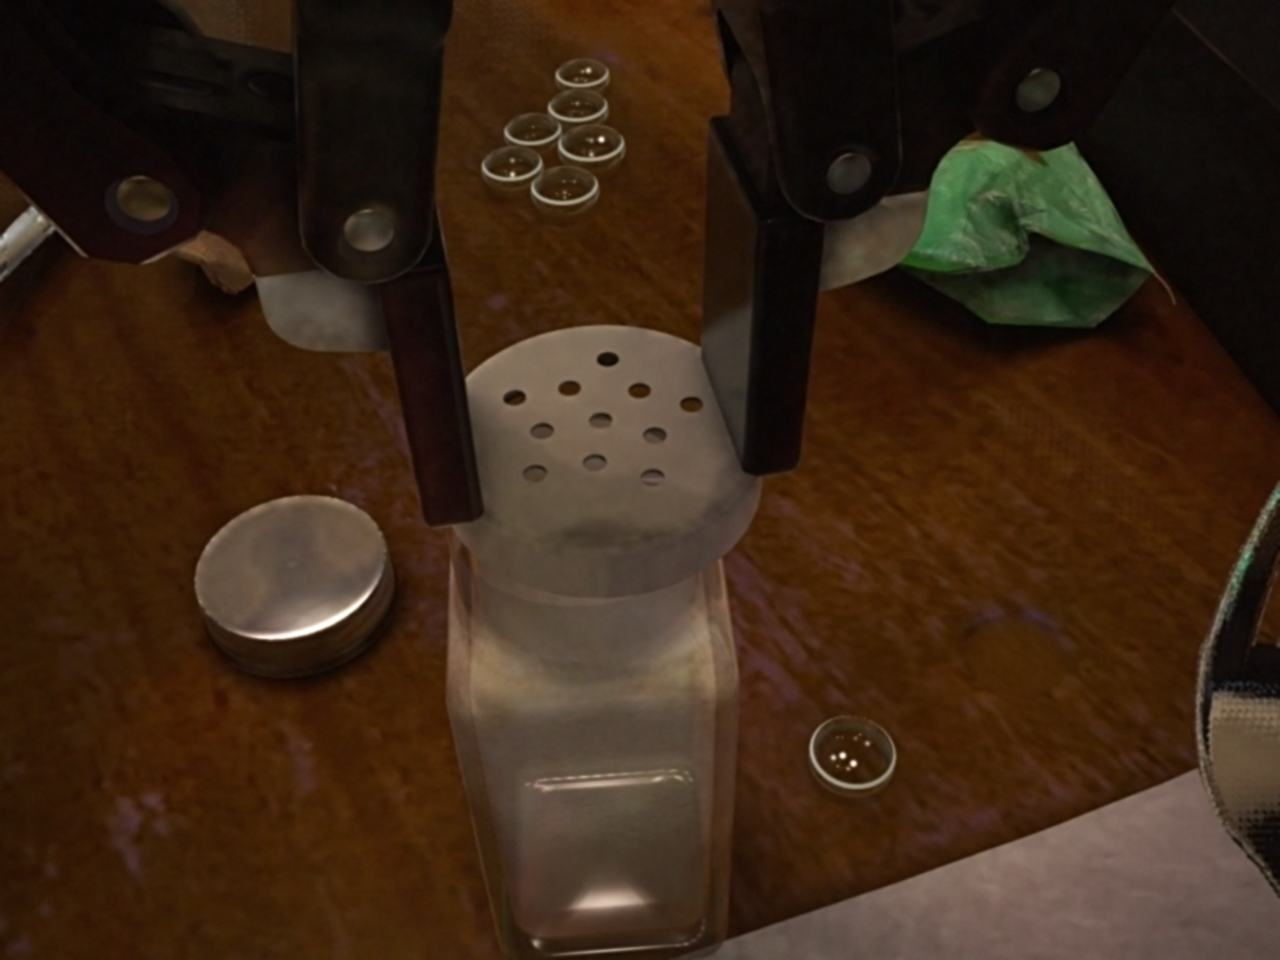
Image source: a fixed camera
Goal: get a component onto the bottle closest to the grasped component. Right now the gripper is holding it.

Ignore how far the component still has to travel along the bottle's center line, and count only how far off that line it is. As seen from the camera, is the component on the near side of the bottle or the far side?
near
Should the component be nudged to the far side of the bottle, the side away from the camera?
Yes
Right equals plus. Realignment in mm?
-3.1 mm
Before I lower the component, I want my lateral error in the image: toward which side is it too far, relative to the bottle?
The right.
